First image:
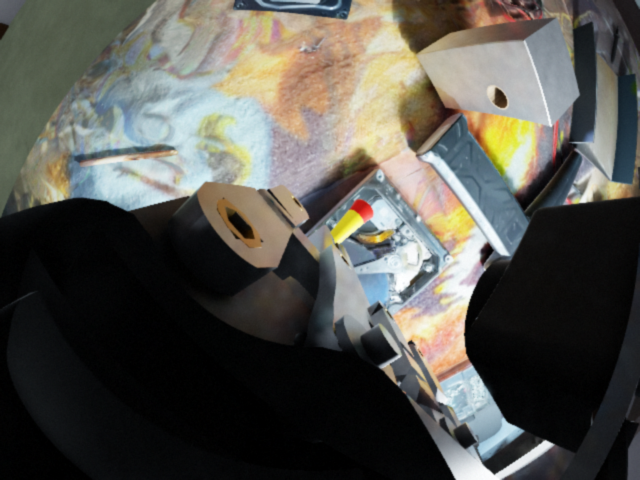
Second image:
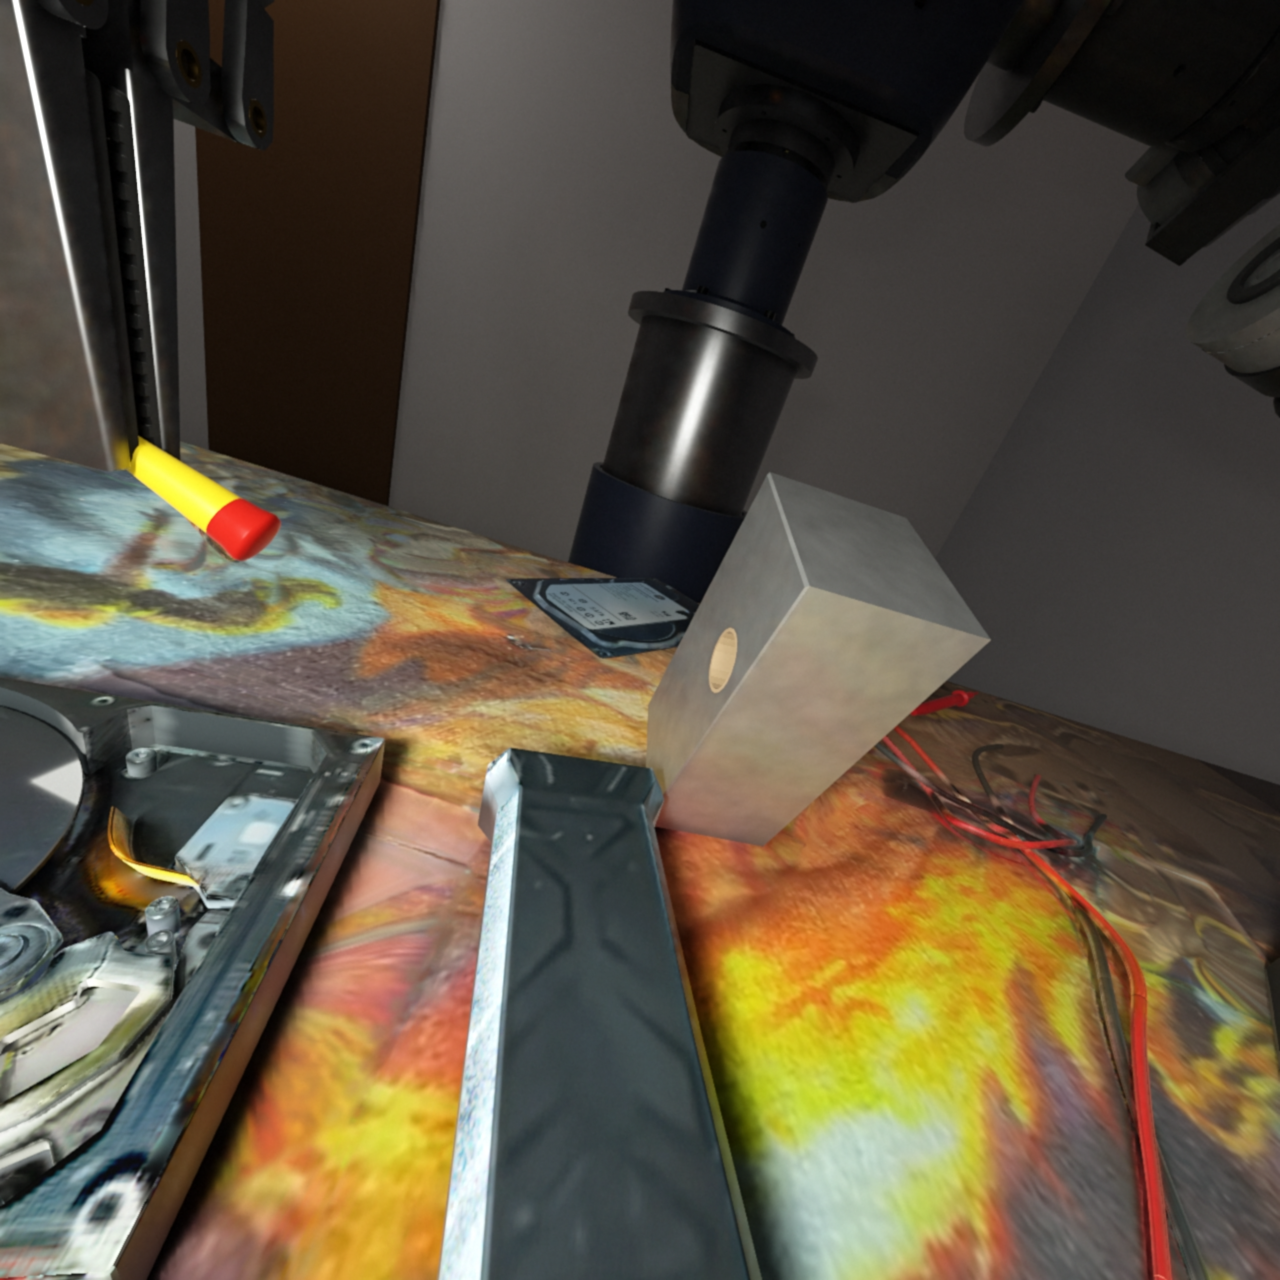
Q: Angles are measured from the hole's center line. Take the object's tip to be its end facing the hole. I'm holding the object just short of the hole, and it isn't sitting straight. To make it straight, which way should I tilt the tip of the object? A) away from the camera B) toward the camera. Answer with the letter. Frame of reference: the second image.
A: B
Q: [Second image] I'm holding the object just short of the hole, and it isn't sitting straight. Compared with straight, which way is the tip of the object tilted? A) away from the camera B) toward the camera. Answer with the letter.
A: A
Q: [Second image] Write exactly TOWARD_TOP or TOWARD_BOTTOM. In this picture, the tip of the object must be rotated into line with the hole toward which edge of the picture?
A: TOWARD_TOP
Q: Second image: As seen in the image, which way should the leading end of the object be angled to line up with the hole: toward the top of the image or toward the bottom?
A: top
